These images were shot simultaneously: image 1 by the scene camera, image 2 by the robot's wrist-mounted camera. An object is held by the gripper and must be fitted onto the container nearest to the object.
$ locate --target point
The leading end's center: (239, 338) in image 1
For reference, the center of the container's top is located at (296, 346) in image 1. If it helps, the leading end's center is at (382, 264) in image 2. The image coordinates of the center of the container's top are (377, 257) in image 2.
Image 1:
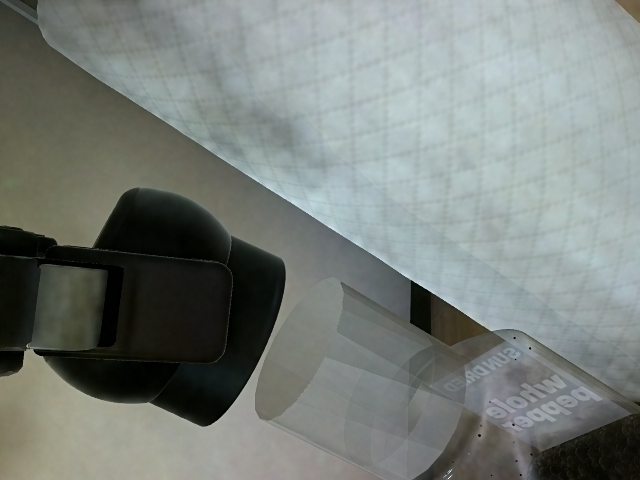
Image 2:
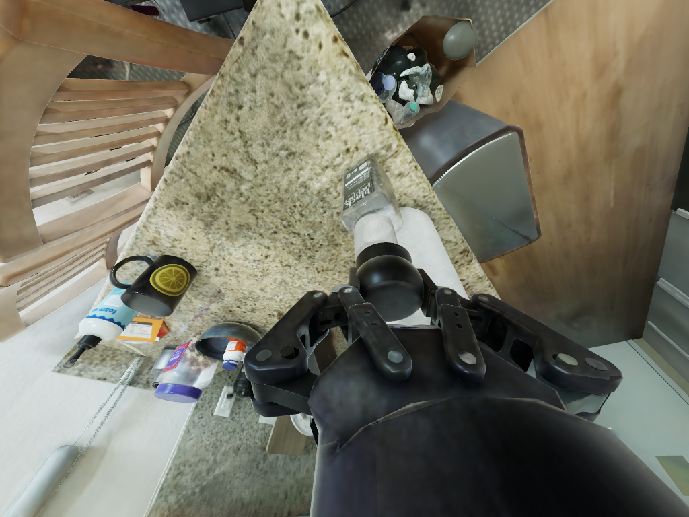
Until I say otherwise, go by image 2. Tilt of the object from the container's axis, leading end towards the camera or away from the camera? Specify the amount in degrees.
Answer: 4° away
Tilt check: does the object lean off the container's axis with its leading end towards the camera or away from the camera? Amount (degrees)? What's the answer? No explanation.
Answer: 4° away
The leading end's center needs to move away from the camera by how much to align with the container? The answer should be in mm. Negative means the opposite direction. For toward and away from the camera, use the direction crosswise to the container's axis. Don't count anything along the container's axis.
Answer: 4.6
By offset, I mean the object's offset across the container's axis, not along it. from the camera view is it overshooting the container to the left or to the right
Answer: to the right
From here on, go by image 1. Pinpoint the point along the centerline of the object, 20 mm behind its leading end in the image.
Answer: (170, 306)
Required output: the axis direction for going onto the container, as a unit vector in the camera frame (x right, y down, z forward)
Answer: [0.82, 0.50, 0.29]
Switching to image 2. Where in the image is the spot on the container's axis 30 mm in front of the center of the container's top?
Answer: (380, 282)
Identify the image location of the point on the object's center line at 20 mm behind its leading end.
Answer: (385, 281)
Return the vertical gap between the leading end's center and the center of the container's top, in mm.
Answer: 14.1
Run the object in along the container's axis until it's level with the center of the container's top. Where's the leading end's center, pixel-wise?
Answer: (381, 253)
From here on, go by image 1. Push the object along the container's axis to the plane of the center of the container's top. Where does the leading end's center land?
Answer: (284, 362)
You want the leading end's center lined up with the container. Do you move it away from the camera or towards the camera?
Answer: towards
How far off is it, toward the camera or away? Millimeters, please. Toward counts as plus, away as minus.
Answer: -3.0 mm
